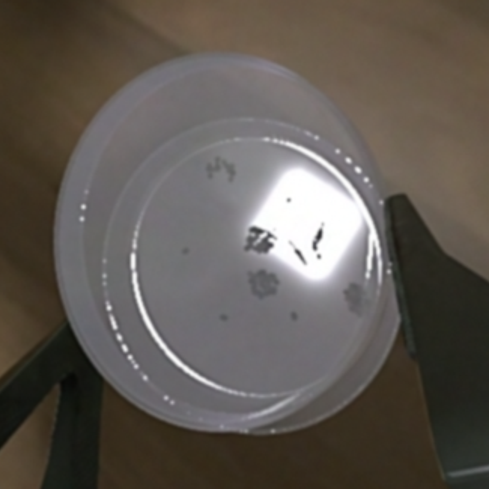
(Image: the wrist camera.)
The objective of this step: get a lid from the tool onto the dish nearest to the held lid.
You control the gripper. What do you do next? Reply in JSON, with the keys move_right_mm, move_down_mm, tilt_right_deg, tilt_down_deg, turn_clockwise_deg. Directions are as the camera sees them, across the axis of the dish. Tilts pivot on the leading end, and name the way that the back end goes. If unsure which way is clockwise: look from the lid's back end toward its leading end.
{"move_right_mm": 5.6, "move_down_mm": 11.9, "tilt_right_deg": 16, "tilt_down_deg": 3, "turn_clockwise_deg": 0}
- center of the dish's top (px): (244, 266)
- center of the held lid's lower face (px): (215, 226)
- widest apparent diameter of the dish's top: 321 px
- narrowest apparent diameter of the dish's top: 300 px
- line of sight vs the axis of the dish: 9 deg
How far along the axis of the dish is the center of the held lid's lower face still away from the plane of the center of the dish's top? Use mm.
Hard to tell from nearly end-on: roughly 8 to 27 mm. A side view would help.
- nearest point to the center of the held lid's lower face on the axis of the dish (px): (237, 273)
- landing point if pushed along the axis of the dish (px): (225, 224)
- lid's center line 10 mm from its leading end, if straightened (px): (208, 227)
